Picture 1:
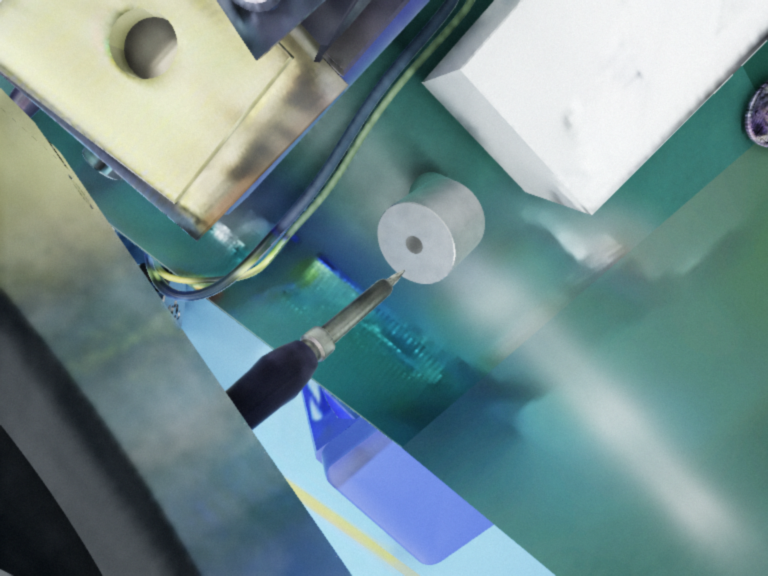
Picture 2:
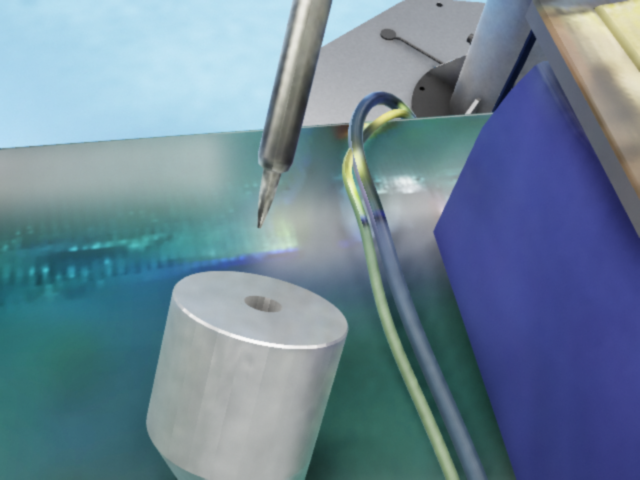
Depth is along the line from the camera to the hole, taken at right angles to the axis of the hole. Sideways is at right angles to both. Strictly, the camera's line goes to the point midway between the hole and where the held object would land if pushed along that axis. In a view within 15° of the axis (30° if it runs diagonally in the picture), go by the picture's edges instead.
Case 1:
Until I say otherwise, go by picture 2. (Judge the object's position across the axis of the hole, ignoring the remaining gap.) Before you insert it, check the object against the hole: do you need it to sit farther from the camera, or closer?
Farther
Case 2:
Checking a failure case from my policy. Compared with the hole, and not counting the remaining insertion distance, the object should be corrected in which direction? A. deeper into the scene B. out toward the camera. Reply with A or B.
A
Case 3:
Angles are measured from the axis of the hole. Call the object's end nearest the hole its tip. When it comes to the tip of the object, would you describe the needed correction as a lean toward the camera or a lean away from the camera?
Away
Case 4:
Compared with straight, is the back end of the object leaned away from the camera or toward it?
Away from the camera
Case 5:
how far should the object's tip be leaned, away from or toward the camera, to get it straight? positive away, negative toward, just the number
+2°
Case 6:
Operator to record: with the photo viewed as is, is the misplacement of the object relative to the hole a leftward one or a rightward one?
Leftward
